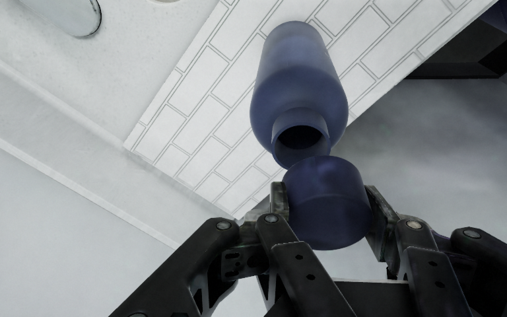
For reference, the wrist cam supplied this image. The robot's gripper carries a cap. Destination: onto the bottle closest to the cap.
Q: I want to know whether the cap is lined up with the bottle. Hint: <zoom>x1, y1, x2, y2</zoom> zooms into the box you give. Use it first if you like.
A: <zoom>220, 90, 400, 270</zoom>
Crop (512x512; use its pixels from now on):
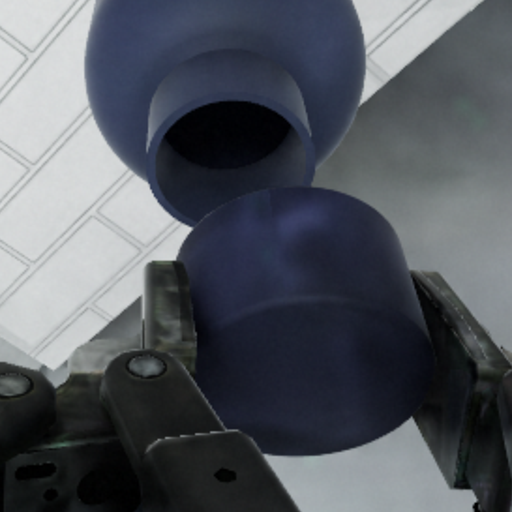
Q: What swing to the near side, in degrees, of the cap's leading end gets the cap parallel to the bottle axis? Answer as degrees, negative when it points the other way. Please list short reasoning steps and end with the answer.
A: Leading end at (286, 269)
20 mm back along its center line: (299, 351)
If it were straight, that would be at (296, 342)
The difference has a component of 10.4 px to the far side
At about 4.31 px/mm, that's 10.4 / 4.31 = 2.4 mm
Its tail end leans asin(2.4 / 20) = 7° that way, so its leading end points to the near side
So: -7
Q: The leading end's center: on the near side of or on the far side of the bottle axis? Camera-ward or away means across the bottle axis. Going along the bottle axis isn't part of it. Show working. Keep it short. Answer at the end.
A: Leading end at (286, 269), bottle at (229, 167)
Gap along the axis ≈ 31.2 mm
Pushed straight on, it lands at (272, 180)
Its miss has a component of 18.1 px to the far side
Scale that way ≈ 3.88 px/mm
Offset = 18.1 / 3.88 = 4.7 mm
So: far side
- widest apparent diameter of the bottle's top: 169 px
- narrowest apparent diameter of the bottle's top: 142 px
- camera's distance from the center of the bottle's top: 19.7 cm
